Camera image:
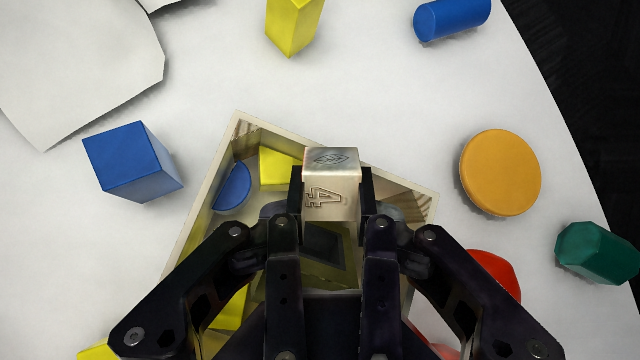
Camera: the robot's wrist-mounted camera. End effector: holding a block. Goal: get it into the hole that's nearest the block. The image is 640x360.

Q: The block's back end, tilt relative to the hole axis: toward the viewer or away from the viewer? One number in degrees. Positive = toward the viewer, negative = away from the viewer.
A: +15
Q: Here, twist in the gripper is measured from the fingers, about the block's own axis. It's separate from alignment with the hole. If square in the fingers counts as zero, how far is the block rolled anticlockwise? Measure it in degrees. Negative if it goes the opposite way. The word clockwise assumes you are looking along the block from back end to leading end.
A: +1
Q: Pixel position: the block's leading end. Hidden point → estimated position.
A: (330, 205)
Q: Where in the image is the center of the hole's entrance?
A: (313, 240)
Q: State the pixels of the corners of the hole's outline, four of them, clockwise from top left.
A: (290, 218), (337, 235), (340, 265), (285, 247)
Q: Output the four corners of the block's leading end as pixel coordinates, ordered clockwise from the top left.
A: (305, 190), (354, 191), (358, 222), (302, 221)
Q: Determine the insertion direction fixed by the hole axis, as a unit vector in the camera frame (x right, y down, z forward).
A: [-0.37, 0.87, 0.33]
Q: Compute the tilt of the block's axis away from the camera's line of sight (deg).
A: 54
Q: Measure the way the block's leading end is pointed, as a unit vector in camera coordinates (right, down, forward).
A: [0.00, 0.85, 0.52]
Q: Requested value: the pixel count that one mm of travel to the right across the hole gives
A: 1.7
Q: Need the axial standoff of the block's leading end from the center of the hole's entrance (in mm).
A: 25.6
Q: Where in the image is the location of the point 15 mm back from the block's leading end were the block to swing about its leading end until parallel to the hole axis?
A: (340, 182)
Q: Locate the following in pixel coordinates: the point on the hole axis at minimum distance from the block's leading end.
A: (329, 204)
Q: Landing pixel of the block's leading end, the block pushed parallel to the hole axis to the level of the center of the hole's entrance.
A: (313, 242)
